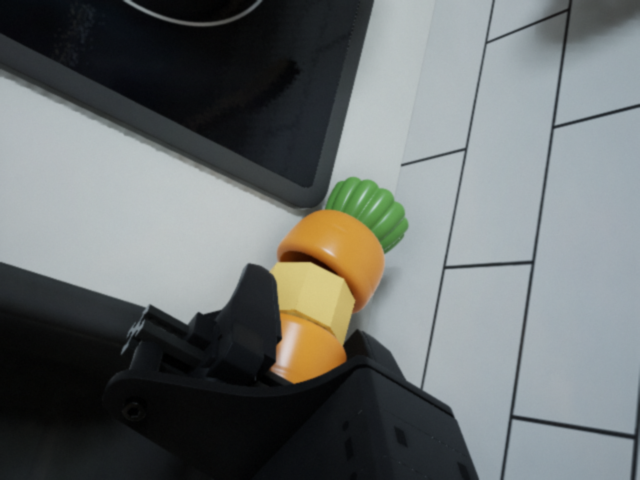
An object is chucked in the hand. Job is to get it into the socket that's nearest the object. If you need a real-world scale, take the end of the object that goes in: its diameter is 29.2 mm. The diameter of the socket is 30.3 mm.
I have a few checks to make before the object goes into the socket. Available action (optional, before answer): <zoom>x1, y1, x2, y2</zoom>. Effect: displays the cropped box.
<zoom>180, 200, 370, 390</zoom>
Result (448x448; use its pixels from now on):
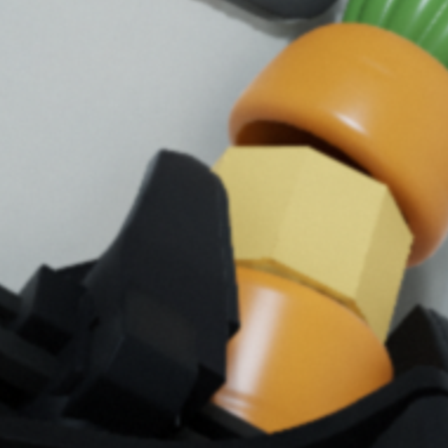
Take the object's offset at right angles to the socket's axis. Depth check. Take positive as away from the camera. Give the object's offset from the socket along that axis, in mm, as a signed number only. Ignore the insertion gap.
-4.1
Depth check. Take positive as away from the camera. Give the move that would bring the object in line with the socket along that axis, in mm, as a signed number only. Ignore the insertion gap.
+4.1
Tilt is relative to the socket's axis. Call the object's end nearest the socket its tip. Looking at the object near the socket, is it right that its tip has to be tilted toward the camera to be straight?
Yes
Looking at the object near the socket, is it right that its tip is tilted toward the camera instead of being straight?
No
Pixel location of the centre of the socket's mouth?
(322, 193)
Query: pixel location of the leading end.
(304, 209)
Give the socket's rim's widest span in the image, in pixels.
211 px
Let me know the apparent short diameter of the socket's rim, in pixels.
88 px
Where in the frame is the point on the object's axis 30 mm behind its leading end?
(242, 398)
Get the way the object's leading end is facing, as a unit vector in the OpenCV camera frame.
[0.26, -0.77, 0.59]
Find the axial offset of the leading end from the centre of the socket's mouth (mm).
5.6 mm
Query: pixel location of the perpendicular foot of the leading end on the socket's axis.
(301, 221)
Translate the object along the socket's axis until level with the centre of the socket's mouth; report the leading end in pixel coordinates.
(326, 181)
